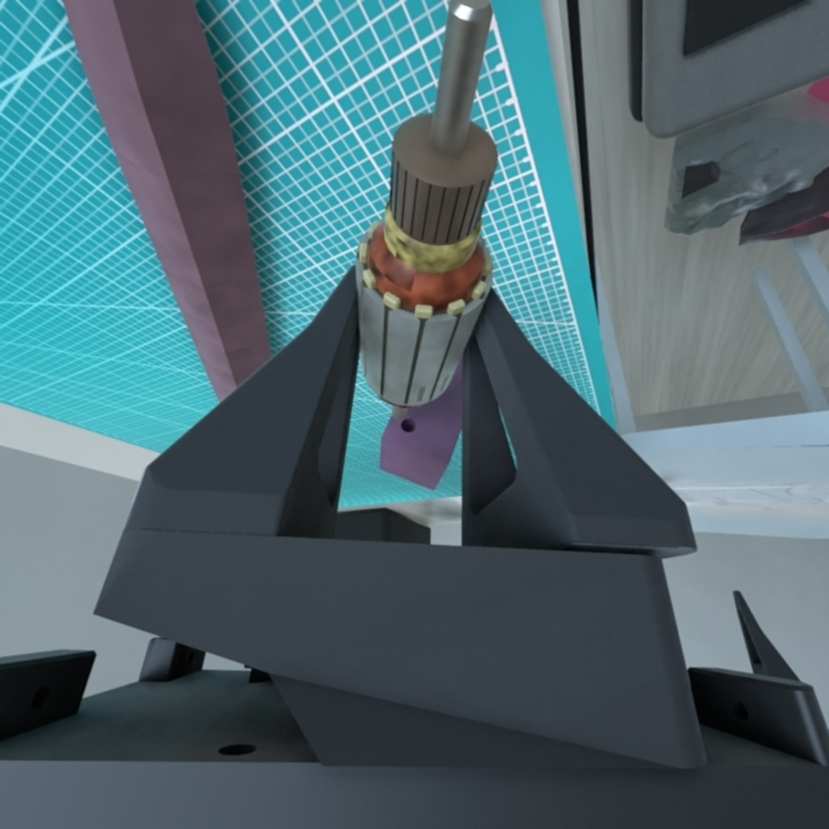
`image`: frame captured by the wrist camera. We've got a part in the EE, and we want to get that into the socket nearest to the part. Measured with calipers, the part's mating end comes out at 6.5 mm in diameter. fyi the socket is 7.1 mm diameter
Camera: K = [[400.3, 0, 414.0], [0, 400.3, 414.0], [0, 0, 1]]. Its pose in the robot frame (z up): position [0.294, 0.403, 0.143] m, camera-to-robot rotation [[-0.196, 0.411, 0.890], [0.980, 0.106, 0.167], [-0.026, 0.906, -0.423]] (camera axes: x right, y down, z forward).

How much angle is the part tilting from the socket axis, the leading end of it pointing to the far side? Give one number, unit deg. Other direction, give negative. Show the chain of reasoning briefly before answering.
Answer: If it were straight, the part would be seen about 25° from end-on
It's seen about 21° from end-on
Its tail end leans 25 - 21 = 4° to the near side, so its leading end points to the far side
Answer: 4
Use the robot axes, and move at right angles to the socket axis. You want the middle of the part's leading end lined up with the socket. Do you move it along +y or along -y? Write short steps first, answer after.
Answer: Move right ≈ 5.3 mm, along [-0.10, 0.99, 0.12]
Move to the far side ≈ 0.4 mm, along [-0.01, 0.12, -0.99]
y: 5.3 × 0.99 + 0.4 × 0.12 = 5.3 mm
Answer: +y
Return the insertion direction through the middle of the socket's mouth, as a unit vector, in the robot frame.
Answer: [0.99, 0.10, 0.00]
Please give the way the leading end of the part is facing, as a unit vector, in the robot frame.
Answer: [0.99, 0.09, -0.07]
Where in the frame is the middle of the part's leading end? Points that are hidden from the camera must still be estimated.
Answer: (398, 414)
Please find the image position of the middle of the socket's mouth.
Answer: (408, 425)
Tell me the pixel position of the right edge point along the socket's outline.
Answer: (415, 426)
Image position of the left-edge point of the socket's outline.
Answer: (400, 424)
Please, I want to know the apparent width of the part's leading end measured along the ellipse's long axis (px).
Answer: 15
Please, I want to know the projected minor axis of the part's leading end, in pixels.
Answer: 13
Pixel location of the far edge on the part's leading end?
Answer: (399, 407)
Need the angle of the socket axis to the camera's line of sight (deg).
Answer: 24
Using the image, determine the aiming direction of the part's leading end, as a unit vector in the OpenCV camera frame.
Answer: [-0.10, 0.35, 0.93]
